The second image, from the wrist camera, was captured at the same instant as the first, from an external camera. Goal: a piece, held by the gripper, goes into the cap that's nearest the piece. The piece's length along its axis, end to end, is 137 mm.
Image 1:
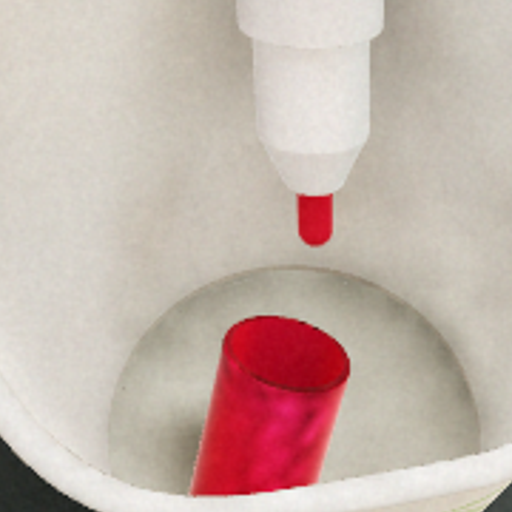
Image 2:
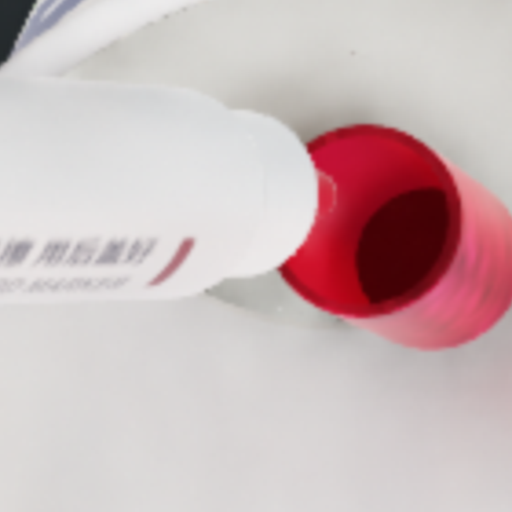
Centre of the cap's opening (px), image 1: [288, 352]
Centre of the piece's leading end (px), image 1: [315, 243]
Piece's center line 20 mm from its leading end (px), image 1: [311, 65]
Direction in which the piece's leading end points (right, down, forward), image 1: [-0.04, 0.78, 0.63]
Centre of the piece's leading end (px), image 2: [318, 195]
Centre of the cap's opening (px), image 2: [361, 220]
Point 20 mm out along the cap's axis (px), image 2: [306, 187]
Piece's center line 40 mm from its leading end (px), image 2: [52, 189]
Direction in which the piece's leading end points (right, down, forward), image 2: [0.62, 0.00, 0.78]
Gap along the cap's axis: 15.1 mm
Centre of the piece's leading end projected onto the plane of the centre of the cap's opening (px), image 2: [359, 219]
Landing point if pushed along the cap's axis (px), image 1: [287, 351]
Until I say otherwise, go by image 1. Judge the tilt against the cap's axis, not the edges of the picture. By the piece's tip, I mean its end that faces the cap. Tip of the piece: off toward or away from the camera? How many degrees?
Toward, 2°
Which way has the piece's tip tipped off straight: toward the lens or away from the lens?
Toward the lens, by 2°.
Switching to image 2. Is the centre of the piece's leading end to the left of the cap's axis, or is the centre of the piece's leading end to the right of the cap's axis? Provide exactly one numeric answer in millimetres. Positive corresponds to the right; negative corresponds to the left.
-0.1
